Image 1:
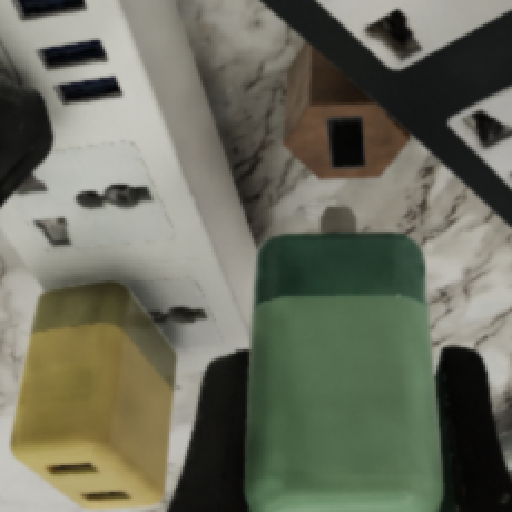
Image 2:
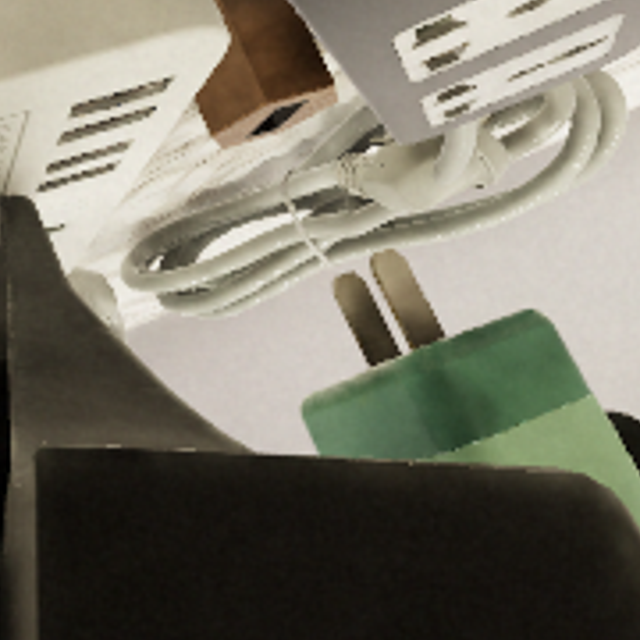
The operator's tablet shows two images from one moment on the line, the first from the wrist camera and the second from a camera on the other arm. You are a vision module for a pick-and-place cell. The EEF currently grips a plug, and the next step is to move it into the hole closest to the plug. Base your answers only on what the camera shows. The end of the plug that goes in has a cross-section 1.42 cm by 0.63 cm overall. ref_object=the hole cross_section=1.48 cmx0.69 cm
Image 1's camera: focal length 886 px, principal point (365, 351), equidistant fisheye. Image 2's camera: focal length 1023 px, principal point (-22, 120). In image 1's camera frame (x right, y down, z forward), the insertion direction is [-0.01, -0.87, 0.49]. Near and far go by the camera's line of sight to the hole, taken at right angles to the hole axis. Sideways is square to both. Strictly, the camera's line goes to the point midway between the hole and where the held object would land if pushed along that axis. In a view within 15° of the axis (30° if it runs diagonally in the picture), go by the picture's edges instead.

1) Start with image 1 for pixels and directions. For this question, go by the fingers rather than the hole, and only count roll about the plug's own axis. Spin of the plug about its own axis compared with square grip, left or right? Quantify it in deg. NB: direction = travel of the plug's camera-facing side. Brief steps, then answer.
Across its leading end, its midline runs from (323, 231) to (352, 231)
Square in the fingers, that would run from (323, 231) to (352, 230)
So it's rolled about 1° right
Answer: right, 1 deg
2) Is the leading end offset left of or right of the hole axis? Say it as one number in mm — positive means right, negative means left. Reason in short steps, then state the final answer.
Leading end at (337, 231), hole at (346, 143)
Gap along the axis ≈ 29.7 mm
Pushed straight in, it lands at (338, 116)
Its miss has a component of 8.2 px left
Scale that way ≈ 4.84 px/mm
Offset = 8.2 / 4.84 = 1.7 mm
Answer: -1.7
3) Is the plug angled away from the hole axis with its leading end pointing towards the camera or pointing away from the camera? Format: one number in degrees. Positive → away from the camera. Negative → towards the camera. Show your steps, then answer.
Leading end at (337, 231)
50 mm back along its center line: (342, 483)
If it were straight, that would be at (336, 489)
The difference has a component of 6.0 px towards the camera
At about 2.3 px/mm, that's 6.0 / 2.3 = 2.6 mm
Its rear end leans asin(2.6 / 50) = 3° that way, so its leading end points away from the camera
Answer: 3
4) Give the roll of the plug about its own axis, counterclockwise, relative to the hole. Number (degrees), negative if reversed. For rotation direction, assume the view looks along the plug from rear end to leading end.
-4
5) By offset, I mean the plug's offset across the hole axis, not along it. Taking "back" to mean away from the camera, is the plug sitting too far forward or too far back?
too far forward
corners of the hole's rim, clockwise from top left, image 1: (327, 119), (361, 118), (364, 165), (332, 167)
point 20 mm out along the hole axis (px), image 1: (346, 217)
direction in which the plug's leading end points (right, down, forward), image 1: [-0.03, -0.84, 0.54]
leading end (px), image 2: (361, 263)
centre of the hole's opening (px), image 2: (276, 119)
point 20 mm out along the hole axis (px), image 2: (321, 220)
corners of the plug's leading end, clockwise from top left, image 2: (327, 279), (369, 254), (396, 245), (353, 271)
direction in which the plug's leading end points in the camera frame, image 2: [-0.34, -0.87, 0.35]
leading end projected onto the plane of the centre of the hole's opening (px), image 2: (288, 104)
